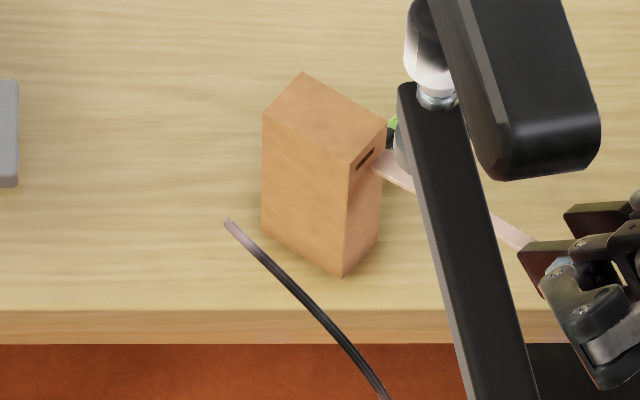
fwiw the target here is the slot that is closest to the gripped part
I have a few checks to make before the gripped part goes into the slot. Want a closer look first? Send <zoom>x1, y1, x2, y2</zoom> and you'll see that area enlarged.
<zoom>340, 110, 440, 210</zoom>
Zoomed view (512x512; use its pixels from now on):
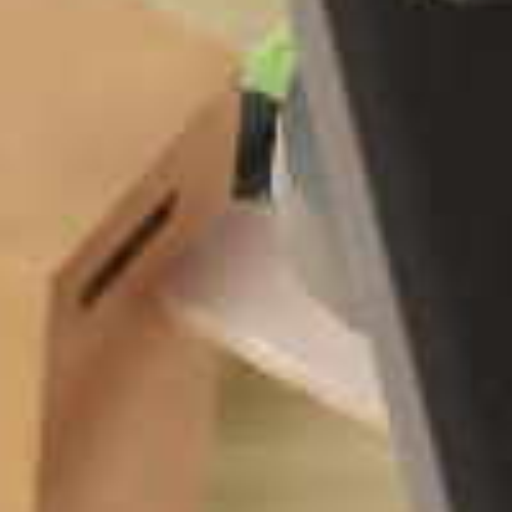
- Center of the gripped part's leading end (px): (189, 245)
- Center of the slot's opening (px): (129, 250)
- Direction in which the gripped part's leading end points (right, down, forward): [-0.81, -0.49, 0.32]
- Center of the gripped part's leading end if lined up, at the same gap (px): (140, 257)

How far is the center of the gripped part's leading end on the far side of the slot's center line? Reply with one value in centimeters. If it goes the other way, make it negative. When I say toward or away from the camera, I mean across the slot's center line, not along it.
0.87

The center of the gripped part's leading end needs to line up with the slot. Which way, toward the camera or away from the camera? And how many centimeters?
0.87 cm toward

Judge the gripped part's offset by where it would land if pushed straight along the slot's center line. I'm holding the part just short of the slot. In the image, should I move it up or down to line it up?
down

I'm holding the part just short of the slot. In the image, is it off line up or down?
up
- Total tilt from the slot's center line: 0°
